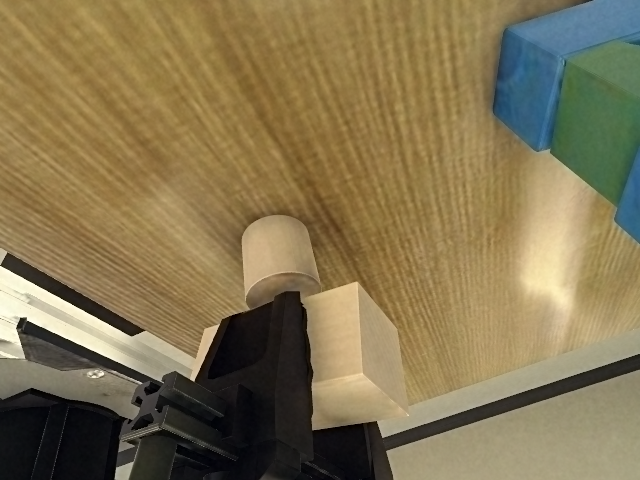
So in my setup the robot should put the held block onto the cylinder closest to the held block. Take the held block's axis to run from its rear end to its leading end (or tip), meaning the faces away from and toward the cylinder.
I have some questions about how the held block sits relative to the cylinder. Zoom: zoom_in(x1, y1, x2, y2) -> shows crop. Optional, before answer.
zoom_in(190, 190, 480, 480)
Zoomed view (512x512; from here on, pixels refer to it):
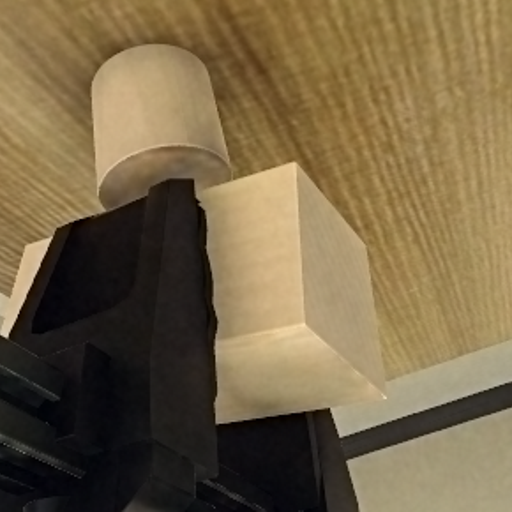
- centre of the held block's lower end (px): [191, 244]
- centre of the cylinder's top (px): [166, 189]
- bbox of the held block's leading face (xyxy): [25, 158, 366, 306]
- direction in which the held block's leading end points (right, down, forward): [0.05, -0.71, 0.71]
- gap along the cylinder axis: 14.0 mm
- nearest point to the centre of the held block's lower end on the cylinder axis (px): [175, 246]
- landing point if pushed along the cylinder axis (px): [181, 187]

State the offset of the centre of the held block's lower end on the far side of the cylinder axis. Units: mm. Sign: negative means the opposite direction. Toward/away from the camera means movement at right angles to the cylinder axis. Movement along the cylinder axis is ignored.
0.1

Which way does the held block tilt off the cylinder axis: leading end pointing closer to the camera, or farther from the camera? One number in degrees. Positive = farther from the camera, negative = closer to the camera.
1.9

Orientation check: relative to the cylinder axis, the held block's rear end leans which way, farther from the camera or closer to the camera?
closer

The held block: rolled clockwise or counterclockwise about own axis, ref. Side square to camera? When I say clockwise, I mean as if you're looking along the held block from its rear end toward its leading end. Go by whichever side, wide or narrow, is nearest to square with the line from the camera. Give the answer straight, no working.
counterclockwise

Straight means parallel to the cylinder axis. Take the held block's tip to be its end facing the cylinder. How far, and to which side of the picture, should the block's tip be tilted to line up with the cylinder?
13.7° to the left

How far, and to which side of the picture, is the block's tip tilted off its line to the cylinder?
13.7° to the right
